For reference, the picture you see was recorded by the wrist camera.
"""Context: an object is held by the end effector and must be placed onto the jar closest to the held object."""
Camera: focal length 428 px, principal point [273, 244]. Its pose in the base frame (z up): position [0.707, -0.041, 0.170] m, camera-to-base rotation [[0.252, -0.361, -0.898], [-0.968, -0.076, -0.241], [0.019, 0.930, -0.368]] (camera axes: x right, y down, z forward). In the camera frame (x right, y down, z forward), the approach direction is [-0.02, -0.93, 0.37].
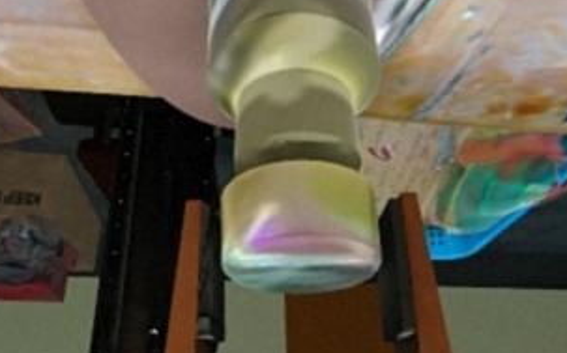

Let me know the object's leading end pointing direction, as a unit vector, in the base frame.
[0.00, -0.01, -1.00]

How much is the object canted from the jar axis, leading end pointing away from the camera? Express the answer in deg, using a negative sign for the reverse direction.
0

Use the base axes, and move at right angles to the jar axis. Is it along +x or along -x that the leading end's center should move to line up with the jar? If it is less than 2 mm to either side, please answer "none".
+x

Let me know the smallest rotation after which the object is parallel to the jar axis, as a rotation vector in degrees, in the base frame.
[0, 0, 0]

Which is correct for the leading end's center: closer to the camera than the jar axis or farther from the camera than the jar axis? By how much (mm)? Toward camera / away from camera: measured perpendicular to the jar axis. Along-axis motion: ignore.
farther, 5 mm

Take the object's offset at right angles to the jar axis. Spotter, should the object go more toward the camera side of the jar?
Yes

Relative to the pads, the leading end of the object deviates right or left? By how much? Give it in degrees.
0 deg

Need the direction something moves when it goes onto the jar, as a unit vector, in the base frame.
[0.00, 0.00, -1.00]
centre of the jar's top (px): [297, 169]
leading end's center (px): [298, 203]
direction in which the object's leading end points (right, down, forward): [-0.01, -0.93, 0.37]
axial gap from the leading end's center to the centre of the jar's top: 9 mm
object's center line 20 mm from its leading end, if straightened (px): [300, 265]
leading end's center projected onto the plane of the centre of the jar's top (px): [296, 178]
